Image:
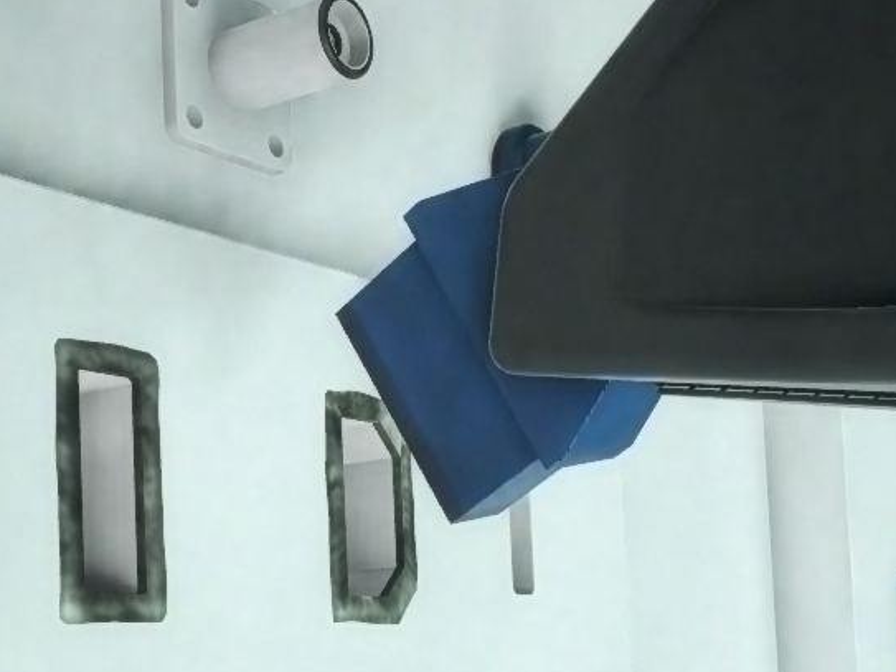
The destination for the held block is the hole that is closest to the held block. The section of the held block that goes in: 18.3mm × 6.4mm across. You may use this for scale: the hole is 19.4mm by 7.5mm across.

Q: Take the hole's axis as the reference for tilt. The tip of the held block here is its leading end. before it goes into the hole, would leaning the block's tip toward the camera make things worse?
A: no

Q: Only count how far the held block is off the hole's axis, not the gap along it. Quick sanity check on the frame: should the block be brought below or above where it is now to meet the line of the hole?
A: Below

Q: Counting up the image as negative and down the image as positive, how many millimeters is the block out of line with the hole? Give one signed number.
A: -1.6 mm

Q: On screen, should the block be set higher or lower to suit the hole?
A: lower

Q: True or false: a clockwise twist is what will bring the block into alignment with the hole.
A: True

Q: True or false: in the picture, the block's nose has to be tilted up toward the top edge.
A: True
